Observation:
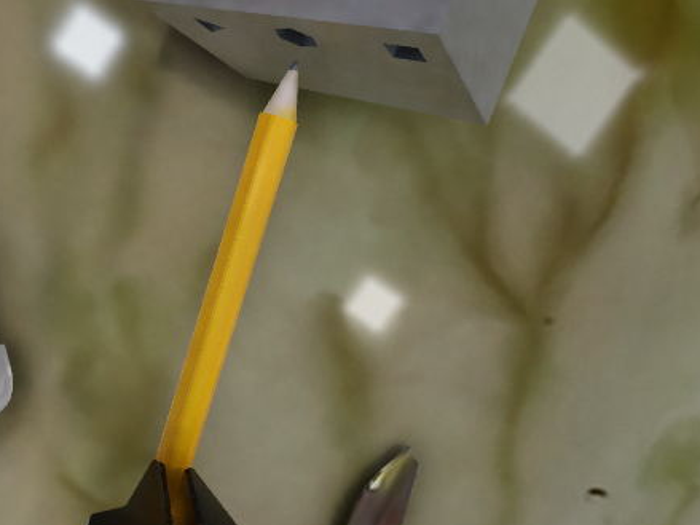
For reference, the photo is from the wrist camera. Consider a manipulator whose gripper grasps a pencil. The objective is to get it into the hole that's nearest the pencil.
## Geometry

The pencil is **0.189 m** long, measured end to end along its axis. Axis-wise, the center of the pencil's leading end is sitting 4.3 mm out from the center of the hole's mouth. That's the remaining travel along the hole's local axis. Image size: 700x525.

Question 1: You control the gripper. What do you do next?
Tilt the pencil's back end 2° to the left, pivoting on its leading end. Move the pencil 2 mm to the left and 1 mm away from the viewer. Then push it straight in.
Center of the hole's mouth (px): (296, 37)
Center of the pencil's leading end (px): (296, 61)
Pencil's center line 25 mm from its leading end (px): (258, 186)
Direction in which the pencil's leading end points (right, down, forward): [0.29, -0.95, -0.14]
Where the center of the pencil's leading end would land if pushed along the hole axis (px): (304, 39)
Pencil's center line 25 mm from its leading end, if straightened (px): (253, 184)
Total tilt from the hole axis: 3°
